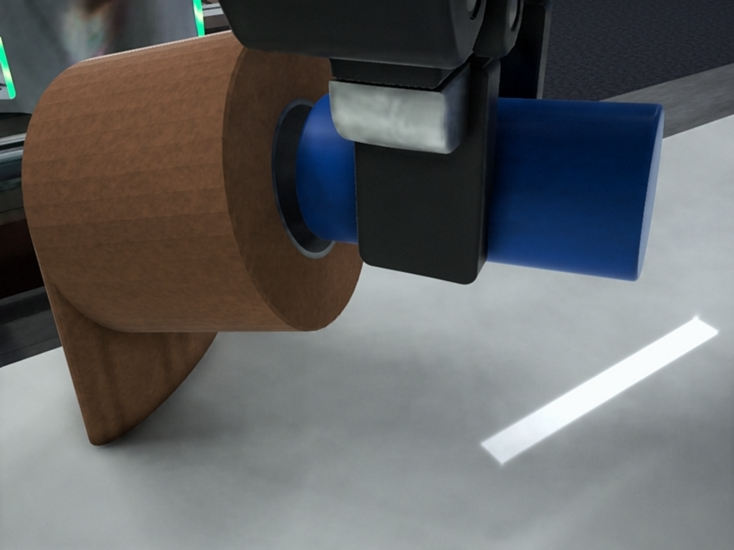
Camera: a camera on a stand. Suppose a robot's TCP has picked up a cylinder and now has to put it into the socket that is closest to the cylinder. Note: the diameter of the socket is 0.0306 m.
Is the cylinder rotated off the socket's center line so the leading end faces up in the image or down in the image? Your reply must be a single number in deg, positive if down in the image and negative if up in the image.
-9.6
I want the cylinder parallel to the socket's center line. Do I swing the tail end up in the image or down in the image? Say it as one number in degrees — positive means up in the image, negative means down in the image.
9.6
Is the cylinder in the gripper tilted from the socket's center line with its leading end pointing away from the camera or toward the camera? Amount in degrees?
3.4 deg away
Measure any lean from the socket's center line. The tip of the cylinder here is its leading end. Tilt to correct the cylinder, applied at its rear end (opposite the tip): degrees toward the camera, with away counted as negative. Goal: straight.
-3.4°
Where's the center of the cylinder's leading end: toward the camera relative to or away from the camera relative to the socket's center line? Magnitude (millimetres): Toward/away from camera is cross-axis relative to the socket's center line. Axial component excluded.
1 mm toward
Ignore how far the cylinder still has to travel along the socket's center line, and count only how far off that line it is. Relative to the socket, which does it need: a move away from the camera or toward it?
away
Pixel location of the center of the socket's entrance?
(312, 179)
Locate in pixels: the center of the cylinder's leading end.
(331, 166)
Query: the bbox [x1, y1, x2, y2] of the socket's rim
[274, 104, 342, 252]
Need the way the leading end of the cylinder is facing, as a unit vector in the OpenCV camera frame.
[-0.90, -0.14, 0.41]
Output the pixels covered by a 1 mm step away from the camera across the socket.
2.2
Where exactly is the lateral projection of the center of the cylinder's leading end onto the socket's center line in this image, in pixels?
(335, 176)
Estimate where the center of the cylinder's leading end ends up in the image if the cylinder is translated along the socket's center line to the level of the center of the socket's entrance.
(307, 169)
